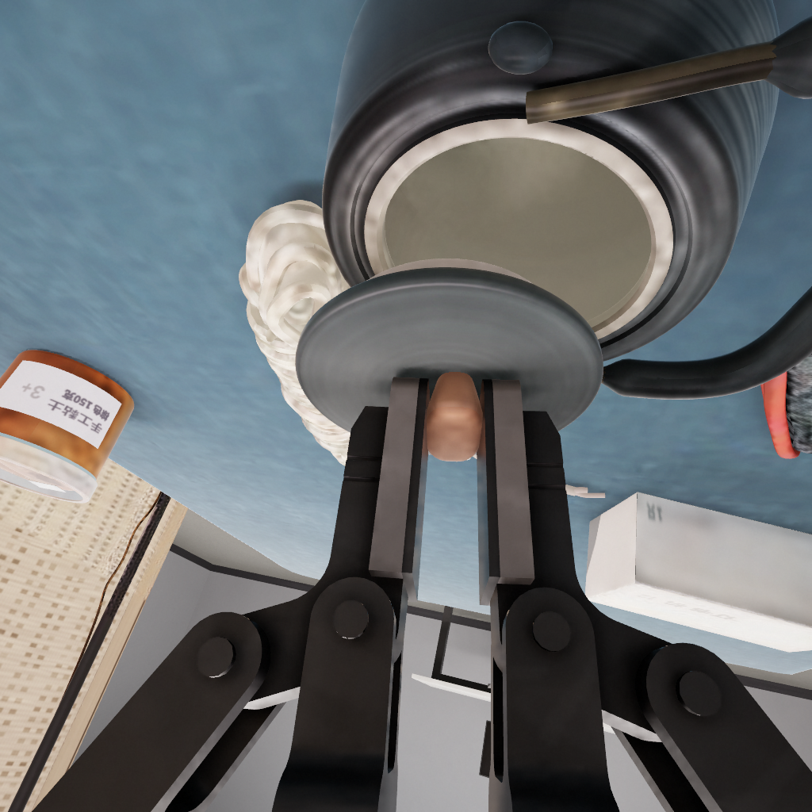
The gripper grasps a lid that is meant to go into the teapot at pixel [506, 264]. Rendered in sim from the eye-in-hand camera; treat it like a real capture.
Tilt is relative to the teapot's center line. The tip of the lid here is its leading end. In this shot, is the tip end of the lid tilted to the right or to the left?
It's tilted to the left.
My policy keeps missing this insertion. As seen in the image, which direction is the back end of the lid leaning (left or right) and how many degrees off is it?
Right, 9 degrees
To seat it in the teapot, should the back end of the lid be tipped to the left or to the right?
left
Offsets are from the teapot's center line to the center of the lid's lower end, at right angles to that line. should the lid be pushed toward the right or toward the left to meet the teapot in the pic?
toward the right
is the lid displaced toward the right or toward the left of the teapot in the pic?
toward the left
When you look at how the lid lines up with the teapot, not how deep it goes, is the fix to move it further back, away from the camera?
No
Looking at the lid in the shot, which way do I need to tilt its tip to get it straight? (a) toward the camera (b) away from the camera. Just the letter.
a
